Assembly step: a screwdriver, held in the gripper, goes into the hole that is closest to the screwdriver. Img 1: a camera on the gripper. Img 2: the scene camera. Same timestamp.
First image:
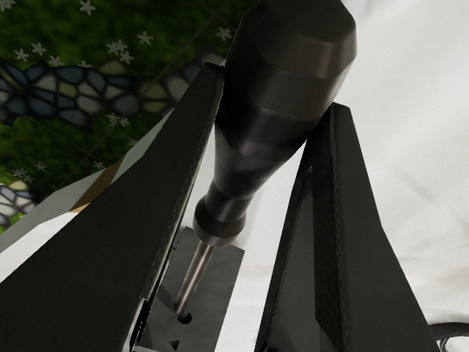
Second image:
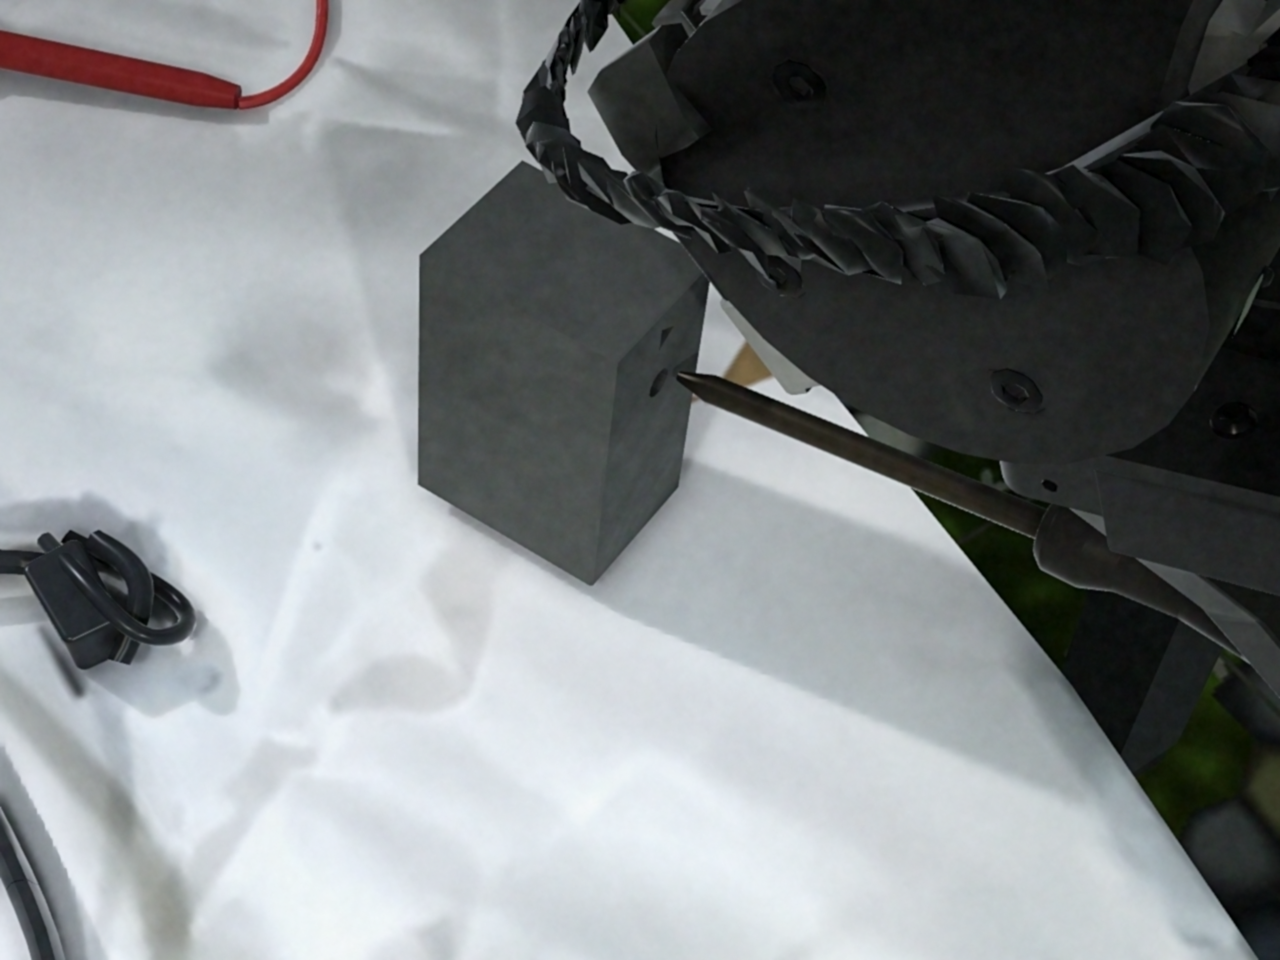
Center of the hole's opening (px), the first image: (184, 317)
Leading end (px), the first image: (177, 311)
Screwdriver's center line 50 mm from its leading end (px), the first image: (198, 265)
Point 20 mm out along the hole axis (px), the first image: (195, 296)
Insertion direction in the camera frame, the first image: [-0.30, 0.65, 0.70]
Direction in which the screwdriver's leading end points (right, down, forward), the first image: [-0.24, 0.56, 0.79]
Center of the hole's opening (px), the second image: (658, 382)
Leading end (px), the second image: (678, 376)
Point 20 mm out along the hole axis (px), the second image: (745, 430)
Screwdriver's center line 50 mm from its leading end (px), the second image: (907, 469)
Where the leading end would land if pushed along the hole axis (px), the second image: (669, 370)
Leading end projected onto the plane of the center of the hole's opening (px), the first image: (176, 314)
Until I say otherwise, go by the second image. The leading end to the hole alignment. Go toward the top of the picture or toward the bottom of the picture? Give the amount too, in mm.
Down, 3.0 mm
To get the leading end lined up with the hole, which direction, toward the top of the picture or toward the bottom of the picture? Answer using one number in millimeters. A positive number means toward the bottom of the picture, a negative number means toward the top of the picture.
3.0
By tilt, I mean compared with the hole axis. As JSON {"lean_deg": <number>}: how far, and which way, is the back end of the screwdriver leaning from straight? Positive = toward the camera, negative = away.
{"lean_deg": 5}
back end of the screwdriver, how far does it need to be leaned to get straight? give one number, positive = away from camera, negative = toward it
+5°
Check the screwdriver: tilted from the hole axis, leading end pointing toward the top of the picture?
No
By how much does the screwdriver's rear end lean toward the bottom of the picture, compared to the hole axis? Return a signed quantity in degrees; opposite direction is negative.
-6
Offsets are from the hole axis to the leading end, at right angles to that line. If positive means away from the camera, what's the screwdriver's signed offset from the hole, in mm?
+2.4 mm
